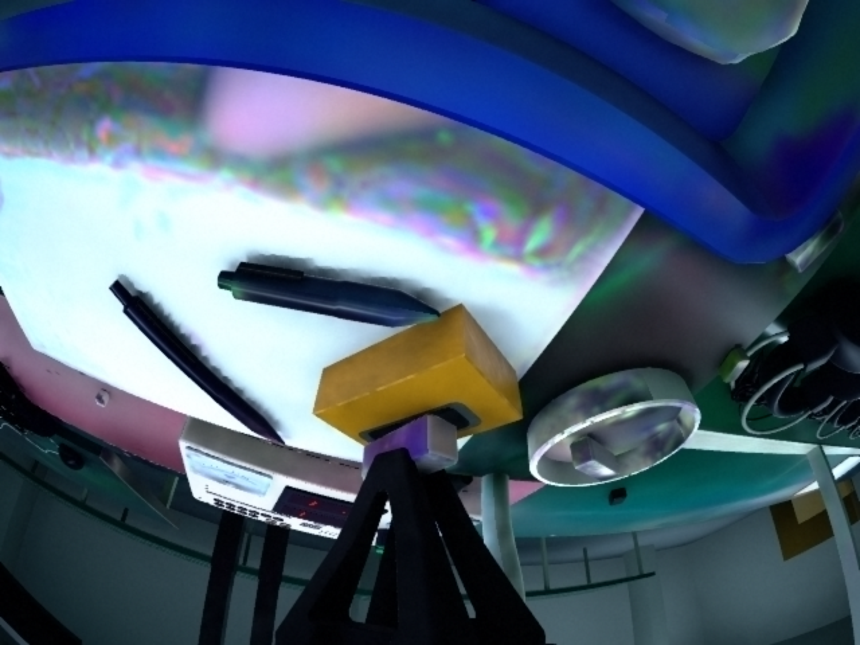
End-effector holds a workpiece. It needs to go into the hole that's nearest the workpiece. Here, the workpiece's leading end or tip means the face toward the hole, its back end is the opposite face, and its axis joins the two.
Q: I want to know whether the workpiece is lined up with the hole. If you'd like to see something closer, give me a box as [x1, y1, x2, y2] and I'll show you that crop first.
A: [290, 320, 480, 510]
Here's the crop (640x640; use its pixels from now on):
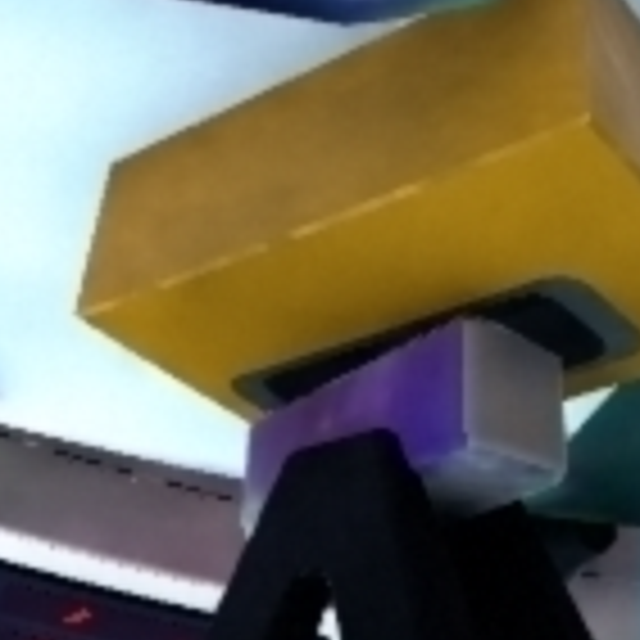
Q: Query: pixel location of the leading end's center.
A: (395, 383)
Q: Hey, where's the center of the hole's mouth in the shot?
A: (429, 369)
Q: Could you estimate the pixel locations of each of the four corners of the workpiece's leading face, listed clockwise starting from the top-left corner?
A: (244, 414), (469, 300), (564, 344), (337, 448)
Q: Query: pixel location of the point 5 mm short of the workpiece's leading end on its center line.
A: (395, 424)
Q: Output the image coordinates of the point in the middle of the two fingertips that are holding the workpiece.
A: (399, 459)
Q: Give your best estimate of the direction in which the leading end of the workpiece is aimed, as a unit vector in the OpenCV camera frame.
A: [-0.03, -0.72, 0.69]
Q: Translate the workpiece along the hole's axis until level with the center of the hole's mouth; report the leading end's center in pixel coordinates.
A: (396, 365)
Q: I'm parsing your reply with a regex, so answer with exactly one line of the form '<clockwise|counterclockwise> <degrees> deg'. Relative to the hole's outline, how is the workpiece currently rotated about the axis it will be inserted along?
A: counterclockwise 11.3 deg
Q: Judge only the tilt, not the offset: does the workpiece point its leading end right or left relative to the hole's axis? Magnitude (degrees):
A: 2.8° left
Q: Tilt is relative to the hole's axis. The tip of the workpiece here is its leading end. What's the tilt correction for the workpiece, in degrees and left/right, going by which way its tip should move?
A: 2.8° right
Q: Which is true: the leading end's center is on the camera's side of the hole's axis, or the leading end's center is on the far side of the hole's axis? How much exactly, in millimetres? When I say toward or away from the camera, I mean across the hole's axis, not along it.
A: 0.5 mm to the camera's side
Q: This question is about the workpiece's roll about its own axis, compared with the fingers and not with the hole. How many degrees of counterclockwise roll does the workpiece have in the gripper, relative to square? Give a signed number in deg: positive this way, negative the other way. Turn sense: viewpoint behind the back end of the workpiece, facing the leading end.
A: +6.8
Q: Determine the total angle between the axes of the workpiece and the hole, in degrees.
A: 3.1
